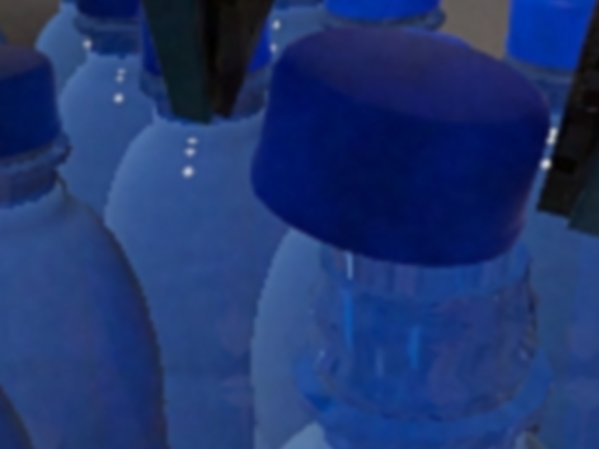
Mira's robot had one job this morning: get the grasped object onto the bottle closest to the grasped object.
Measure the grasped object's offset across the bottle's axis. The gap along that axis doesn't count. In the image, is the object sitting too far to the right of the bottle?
No
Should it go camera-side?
No.
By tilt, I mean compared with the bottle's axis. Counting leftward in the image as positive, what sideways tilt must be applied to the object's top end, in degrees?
13°
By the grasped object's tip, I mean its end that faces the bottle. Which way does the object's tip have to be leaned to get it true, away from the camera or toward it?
Toward
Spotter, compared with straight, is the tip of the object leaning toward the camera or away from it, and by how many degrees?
Away from the camera, 2°
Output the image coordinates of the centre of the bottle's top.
(422, 253)
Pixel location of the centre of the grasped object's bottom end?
(384, 195)
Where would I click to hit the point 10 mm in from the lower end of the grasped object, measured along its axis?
(407, 108)
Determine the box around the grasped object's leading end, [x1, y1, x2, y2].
[250, 136, 521, 266]
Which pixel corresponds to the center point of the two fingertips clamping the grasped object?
(416, 69)
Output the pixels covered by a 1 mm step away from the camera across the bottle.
3.7
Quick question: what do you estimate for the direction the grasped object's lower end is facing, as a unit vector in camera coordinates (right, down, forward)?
[-0.15, 0.84, 0.52]
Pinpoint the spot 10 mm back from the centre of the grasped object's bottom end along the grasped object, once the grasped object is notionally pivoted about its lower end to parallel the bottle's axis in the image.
(385, 105)
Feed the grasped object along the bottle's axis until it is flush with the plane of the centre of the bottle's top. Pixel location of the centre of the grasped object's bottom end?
(384, 290)
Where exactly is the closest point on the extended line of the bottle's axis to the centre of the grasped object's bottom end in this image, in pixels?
(425, 162)
